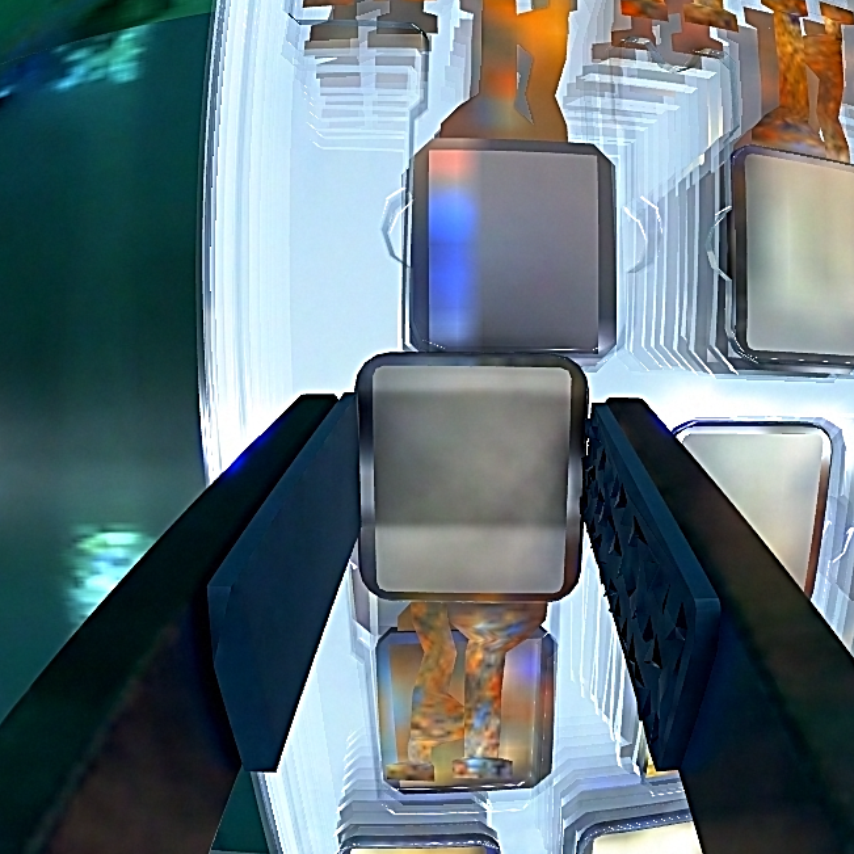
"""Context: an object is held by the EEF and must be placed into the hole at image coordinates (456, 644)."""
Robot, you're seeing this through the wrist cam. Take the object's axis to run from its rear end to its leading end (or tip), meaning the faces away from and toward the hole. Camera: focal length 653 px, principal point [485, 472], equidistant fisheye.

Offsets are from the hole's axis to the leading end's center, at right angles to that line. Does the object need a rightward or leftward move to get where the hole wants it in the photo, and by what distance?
Leftward, 6 mm

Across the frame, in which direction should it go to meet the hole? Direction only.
left

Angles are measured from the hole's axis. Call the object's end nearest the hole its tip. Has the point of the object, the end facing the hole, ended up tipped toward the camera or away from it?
Away from it

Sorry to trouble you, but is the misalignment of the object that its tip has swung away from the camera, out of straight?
Yes

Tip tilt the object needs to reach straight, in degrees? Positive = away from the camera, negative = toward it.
-2°

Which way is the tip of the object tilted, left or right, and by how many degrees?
Right, 4 degrees

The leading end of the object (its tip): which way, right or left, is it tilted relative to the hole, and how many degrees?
Right, 4°

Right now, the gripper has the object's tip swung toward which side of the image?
Right

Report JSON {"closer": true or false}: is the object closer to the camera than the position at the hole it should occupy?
{"closer": true}

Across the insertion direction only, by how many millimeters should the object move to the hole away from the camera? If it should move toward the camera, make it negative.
+29 mm
